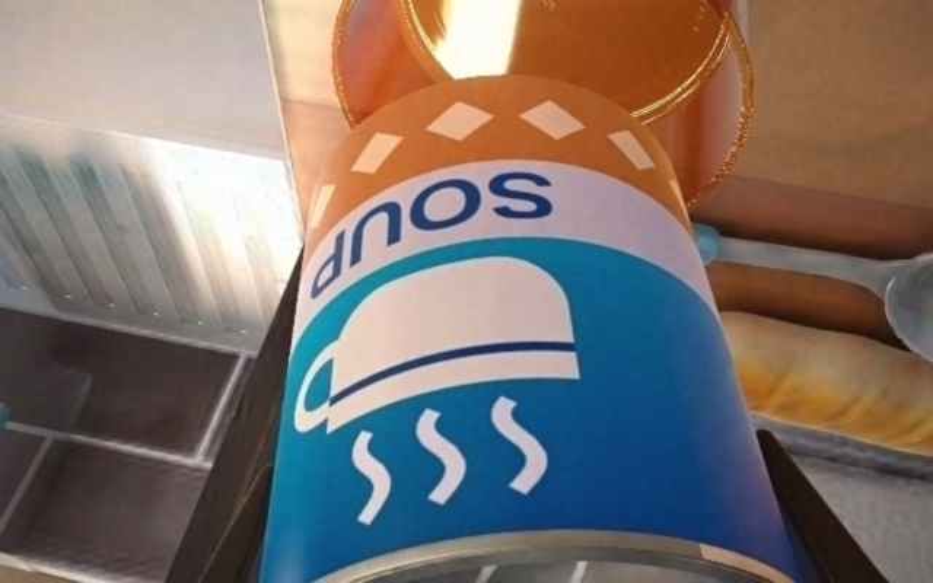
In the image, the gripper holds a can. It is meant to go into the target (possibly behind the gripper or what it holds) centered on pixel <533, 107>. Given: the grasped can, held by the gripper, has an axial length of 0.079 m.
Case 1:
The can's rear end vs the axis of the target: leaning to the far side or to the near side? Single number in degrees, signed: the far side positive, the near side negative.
-9

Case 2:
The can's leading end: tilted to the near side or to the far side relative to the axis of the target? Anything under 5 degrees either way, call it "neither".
Far side

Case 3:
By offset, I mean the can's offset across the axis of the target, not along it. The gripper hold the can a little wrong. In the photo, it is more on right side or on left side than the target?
Left side

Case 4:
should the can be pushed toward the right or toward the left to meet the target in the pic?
toward the right

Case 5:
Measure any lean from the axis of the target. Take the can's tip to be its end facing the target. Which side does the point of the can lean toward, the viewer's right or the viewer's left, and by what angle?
The viewer's left, 13°
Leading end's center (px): [494, 233]
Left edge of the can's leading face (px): [309, 213]
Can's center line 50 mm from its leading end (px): [514, 475]
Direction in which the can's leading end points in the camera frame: [-0.03, -0.72, 0.70]
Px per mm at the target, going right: 5.0
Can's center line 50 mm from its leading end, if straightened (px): [427, 489]
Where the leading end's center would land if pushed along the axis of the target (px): [528, 104]
